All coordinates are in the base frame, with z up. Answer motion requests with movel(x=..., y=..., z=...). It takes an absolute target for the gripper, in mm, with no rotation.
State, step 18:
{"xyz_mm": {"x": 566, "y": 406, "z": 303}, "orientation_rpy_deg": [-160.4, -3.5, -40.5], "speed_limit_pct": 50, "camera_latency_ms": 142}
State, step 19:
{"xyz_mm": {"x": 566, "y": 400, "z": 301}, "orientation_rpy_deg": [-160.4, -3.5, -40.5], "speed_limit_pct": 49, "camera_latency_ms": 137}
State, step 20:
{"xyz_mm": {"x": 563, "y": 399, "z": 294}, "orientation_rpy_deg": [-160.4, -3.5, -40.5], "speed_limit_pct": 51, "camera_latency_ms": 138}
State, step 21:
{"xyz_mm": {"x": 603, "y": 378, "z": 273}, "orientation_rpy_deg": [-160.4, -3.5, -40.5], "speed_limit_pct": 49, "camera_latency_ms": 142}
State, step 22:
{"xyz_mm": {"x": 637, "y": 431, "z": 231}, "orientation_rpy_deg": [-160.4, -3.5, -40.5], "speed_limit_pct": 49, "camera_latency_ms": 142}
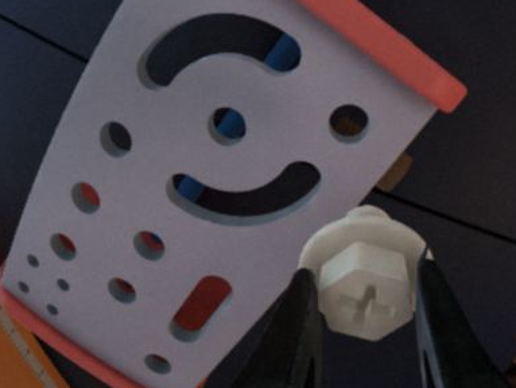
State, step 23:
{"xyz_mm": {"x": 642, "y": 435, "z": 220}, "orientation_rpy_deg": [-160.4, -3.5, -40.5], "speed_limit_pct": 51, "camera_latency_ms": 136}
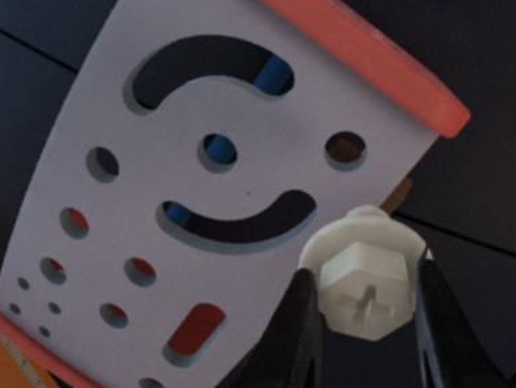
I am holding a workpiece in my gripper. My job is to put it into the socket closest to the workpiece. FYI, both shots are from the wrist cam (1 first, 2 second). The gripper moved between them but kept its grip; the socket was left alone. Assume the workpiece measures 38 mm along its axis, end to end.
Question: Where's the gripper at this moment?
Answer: {"x": 642, "y": 435, "z": 220}
